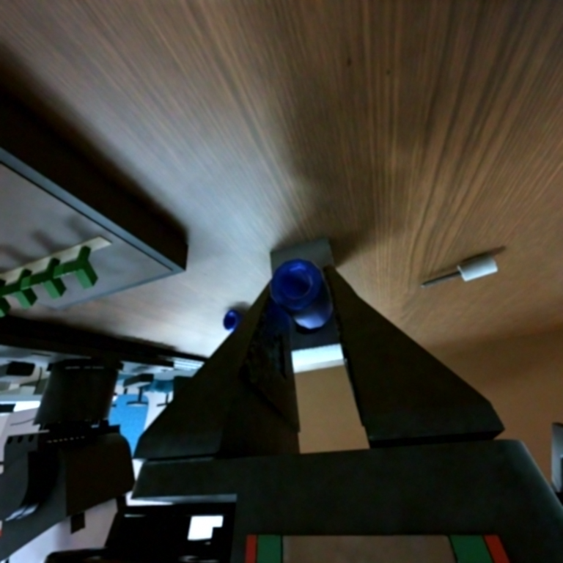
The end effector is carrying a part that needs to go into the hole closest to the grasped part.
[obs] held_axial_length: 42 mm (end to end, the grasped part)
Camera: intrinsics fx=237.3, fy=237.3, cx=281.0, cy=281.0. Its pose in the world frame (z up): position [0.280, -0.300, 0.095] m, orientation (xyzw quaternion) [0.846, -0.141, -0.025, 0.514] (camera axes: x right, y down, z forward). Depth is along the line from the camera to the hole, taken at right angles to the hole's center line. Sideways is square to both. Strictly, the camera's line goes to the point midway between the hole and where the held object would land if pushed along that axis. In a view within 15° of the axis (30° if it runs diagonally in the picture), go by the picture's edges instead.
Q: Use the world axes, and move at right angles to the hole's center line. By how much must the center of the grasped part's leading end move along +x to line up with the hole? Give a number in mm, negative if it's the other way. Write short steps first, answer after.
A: Move right ≈ -4.4 mm, along [0.96, 0.00, -0.28]
Move to the far side ≈ -0.5 mm, along [-0.28, 0.00, -0.96]
x: -4.4 × 0.96 + -0.5 × -0.28 = -4.1 mm
So: -4.1

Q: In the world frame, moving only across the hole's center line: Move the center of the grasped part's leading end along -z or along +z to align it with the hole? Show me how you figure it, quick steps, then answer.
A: Move right ≈ -4.4 mm, along [0.96, 0.00, -0.28]
Move to the far side ≈ -0.5 mm, along [-0.28, 0.00, -0.96]
z: -4.4 × -0.28 + -0.5 × -0.96 = 1.7 mm
So: +z

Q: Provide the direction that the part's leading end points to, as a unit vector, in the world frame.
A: [0.03, -1.00, -0.09]

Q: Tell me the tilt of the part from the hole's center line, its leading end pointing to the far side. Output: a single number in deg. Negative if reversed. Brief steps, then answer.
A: Leading end at (312, 308)
30 mm back along its center line: (301, 291)
If it were straight, that would be at (302, 285)
The difference has a component of 4.8 px to the near side
At about 2.02 px/mm, that's 4.8 / 2.02 = 2.4 mm
Its tail end leans asin(2.4 / 30) = 5° that way, so its leading end points to the far side
So: 5

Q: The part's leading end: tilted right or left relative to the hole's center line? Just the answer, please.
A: Right

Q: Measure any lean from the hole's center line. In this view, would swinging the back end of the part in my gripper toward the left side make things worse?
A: Yes

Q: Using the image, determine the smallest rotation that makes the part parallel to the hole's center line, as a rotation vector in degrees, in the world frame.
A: [-5, 0, -1]

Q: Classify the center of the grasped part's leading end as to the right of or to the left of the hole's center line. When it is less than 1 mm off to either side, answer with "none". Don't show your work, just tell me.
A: Right

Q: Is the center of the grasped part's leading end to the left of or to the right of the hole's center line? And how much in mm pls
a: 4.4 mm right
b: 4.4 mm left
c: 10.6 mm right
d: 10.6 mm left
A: a
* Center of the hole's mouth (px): (306, 314)
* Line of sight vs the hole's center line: 21°
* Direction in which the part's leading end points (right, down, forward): [0.28, 0.35, 0.90]
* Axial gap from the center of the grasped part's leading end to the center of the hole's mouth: 3.5 mm
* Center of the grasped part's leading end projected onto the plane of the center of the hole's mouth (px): (313, 310)
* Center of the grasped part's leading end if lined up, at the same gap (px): (305, 312)
